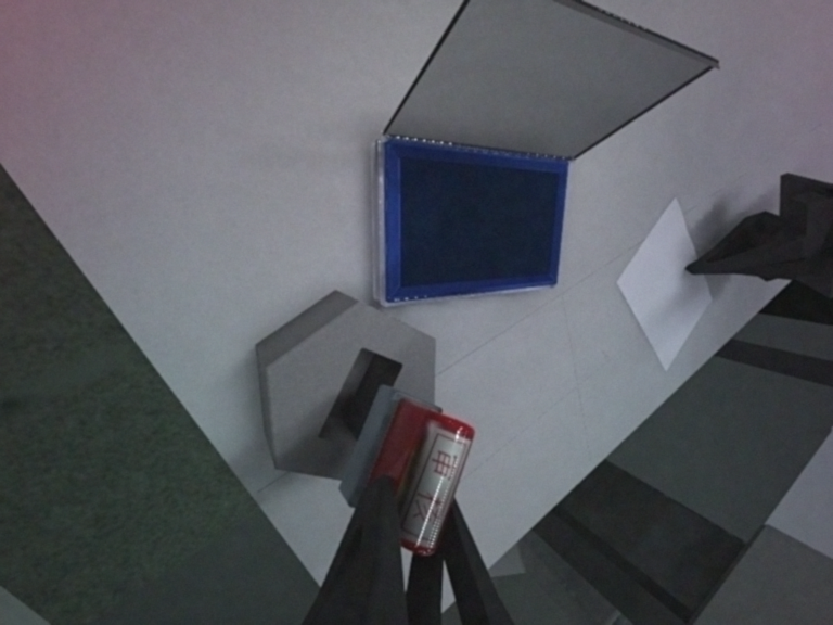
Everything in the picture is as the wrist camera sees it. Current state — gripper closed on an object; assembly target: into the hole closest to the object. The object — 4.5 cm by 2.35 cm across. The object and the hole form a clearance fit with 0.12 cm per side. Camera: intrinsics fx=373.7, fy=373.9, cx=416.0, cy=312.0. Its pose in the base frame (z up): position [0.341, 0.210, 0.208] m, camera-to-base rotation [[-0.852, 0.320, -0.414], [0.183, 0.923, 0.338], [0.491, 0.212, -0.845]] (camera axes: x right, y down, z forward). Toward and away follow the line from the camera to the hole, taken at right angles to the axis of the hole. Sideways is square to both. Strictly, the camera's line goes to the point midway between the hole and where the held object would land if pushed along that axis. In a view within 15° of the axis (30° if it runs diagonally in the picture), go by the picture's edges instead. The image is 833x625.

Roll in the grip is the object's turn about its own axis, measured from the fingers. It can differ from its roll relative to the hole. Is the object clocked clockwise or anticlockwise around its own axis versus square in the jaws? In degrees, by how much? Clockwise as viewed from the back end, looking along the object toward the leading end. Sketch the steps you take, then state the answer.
Across its leading end, its midline runs from (363, 498) to (404, 393)
Square in the fingers, that would run from (363, 498) to (404, 393)
So it's rolled about 0°
So: 0 degrees
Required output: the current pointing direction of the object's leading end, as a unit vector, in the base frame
[-0.01, 0.32, -0.95]
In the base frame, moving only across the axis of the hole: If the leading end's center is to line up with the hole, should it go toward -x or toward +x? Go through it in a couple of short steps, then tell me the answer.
Move to the right ≈ 5.4 mm, along [-0.93, -0.36, 0.00]
Move further from the camera ≈ -4.6 mm, along [-0.36, 0.93, 0.00]
x: 5.4 × -0.93 + -4.6 × -0.36 = -3.4 mm
So: -x
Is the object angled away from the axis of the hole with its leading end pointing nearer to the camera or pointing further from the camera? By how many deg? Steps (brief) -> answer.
Leading end at (384, 444)
50 mm back along its center line: (437, 482)
If it were straight, that would be at (451, 525)
The difference has a component of 32.5 px nearer to the camera
At about 2.19 px/mm, that's 32.5 / 2.19 = 14.8 mm
Its back end leans asin(14.8 / 50) = 17° that way, so its leading end points further from the camera
So: 17 degrees further
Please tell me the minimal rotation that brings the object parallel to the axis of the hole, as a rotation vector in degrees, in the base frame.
[-18, 0, 0]
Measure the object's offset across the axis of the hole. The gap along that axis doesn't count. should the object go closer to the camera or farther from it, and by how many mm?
closer to the camera, 4.6 mm
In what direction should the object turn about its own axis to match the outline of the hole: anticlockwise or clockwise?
Anticlockwise
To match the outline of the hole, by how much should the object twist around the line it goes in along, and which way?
Anticlockwise, 2°.
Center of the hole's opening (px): (362, 399)
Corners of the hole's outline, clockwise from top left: (361, 346), (403, 364), (362, 448), (316, 437)
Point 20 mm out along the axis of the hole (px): (378, 417)
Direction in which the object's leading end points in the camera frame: [-0.40, 0.09, 0.91]
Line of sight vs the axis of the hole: 33 degrees
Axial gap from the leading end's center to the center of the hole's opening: 30.1 mm
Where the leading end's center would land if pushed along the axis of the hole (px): (358, 413)
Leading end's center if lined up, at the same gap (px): (388, 428)
